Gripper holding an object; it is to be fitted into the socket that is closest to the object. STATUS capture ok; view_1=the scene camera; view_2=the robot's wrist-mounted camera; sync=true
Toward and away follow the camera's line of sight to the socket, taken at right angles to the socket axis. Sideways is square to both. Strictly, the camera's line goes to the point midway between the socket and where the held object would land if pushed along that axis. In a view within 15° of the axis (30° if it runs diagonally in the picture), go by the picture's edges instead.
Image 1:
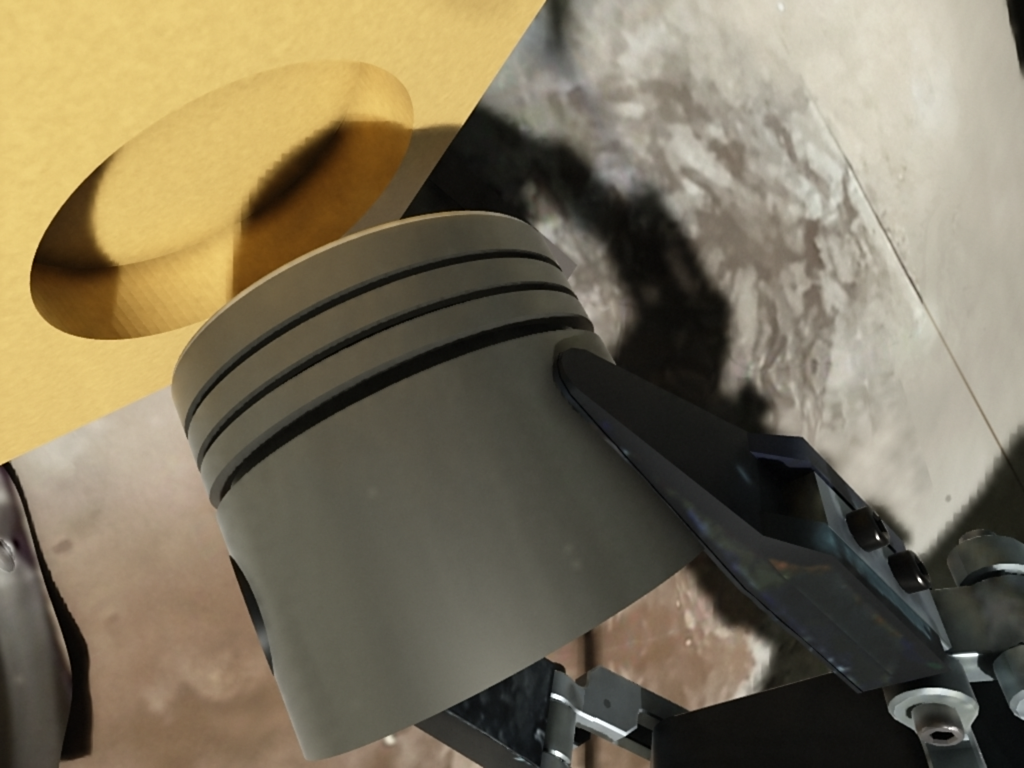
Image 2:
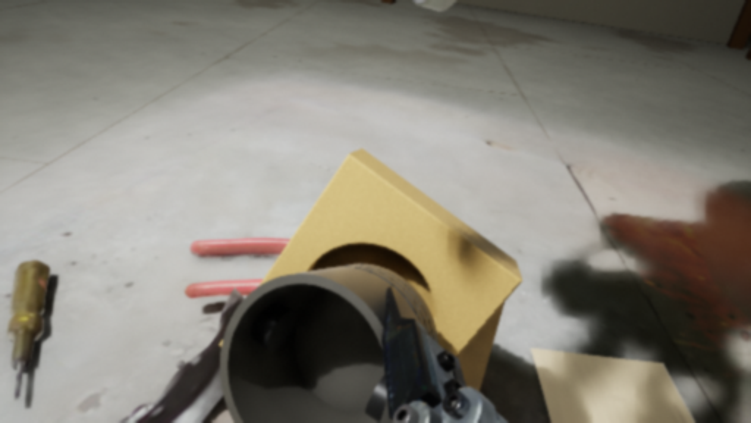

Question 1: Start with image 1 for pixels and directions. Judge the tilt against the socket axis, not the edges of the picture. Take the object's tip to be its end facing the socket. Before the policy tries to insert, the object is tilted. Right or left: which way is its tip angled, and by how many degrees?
Right, 11 degrees

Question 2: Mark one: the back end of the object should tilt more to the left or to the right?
right
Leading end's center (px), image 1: (377, 334)

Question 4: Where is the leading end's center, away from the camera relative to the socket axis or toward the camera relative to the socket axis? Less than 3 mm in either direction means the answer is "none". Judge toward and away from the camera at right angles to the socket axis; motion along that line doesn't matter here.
none

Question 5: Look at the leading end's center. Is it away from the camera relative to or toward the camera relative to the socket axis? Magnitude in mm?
Away, 2 mm
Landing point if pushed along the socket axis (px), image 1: (279, 206)
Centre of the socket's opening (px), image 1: (251, 218)
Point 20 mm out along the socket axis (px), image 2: (355, 329)
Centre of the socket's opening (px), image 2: (364, 310)
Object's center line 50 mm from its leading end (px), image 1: (517, 631)

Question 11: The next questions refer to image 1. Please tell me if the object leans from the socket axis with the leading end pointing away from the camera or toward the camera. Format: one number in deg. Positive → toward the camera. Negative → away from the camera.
-13

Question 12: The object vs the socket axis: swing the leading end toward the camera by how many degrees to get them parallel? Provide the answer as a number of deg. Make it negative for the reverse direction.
13
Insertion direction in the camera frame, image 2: [0.17, -0.20, 0.97]
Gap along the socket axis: 26 mm
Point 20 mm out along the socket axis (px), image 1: (328, 320)
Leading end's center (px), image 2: (363, 340)
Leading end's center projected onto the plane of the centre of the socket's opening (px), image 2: (374, 315)
